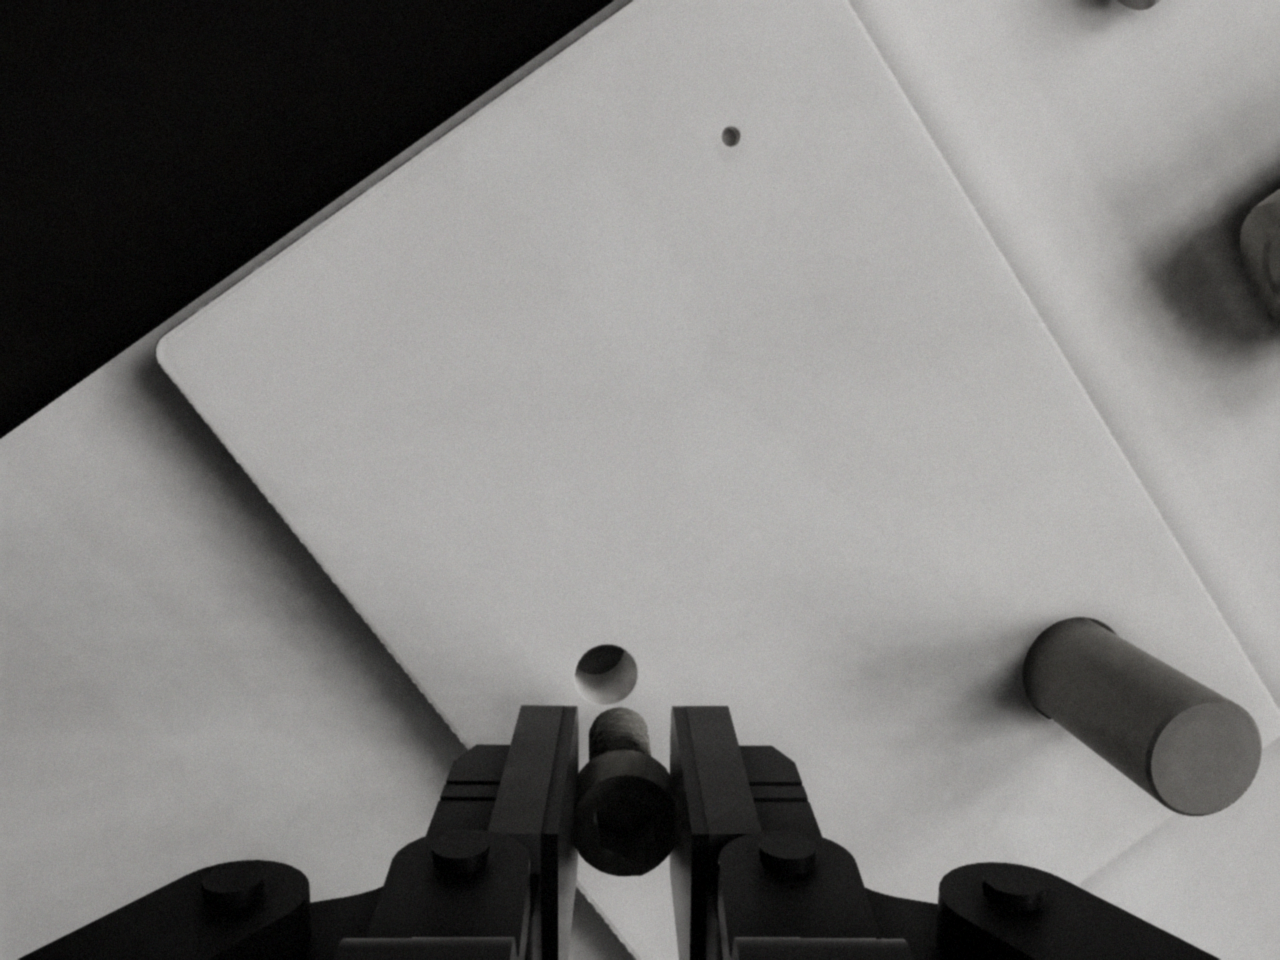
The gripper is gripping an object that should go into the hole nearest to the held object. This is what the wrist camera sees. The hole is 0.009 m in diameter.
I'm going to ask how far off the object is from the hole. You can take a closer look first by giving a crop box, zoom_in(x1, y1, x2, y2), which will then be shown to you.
zoom_in(480, 620, 750, 890)
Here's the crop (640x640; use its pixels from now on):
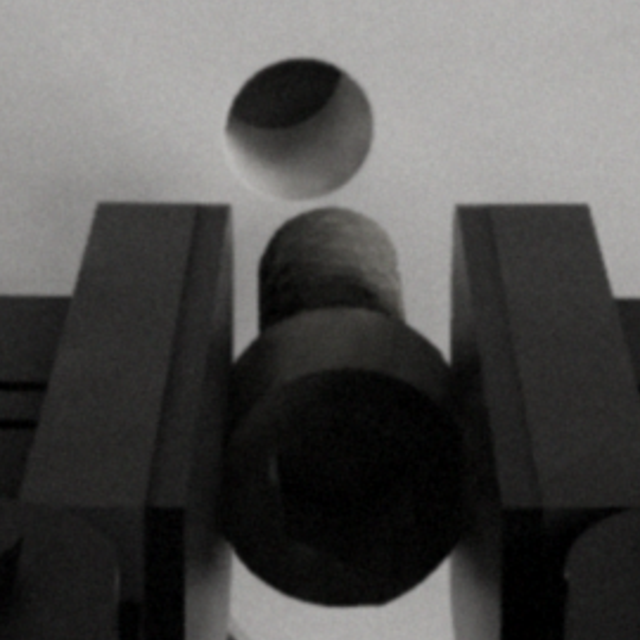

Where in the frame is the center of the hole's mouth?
(298, 130)

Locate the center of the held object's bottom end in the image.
(328, 273)

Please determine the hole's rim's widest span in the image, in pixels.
147

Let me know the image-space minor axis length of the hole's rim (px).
137

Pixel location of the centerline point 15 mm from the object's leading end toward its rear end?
(336, 379)

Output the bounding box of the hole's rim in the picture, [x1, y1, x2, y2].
[226, 60, 371, 200]

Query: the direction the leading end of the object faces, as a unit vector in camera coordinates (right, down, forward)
[-0.04, -0.18, 0.98]

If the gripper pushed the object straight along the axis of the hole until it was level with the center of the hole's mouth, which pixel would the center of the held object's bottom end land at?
(304, 200)

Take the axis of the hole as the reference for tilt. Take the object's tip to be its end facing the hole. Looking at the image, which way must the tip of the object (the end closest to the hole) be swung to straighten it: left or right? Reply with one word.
left

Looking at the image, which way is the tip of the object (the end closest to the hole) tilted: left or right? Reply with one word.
right

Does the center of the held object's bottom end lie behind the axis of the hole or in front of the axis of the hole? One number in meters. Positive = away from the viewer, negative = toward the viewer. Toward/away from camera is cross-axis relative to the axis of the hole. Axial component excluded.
0.0044
